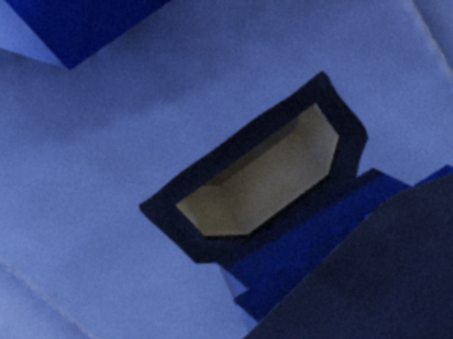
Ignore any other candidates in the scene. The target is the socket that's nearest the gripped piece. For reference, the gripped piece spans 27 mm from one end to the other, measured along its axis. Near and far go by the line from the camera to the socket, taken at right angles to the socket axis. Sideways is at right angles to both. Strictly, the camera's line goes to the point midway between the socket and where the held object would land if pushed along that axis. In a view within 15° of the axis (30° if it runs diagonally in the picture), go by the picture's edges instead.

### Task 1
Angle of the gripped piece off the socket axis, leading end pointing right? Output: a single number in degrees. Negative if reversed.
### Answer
-12
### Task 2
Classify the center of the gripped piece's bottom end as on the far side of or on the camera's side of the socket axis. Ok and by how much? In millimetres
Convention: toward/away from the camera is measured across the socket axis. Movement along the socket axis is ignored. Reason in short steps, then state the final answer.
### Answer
Leading end at (313, 248), socket at (266, 181)
Gap along the axis ≈ 20.4 mm
Pushed straight in, it lands at (242, 140)
Its miss has a component of 46.7 px towards the camera
Scale that way ≈ 7.42 px/mm
Offset = 46.7 / 7.42 = 6.3 mm
So: Camera's side, 6.3 mm
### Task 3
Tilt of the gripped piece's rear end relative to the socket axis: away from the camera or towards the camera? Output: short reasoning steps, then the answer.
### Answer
Leading end at (313, 248)
10 mm back along its center line: (368, 284)
If it were straight, that would be at (357, 315)
The difference has a component of 15.4 px towards the camera
At about 8.36 px/mm, that's 15.4 / 8.36 = 1.8 mm
Its rear end leans asin(1.8 / 10) = 10° that way, so its leading end points away from the camera
So: Towards
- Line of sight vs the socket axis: 38 degrees
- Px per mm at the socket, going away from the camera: 7.2
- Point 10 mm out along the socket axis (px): (298, 231)
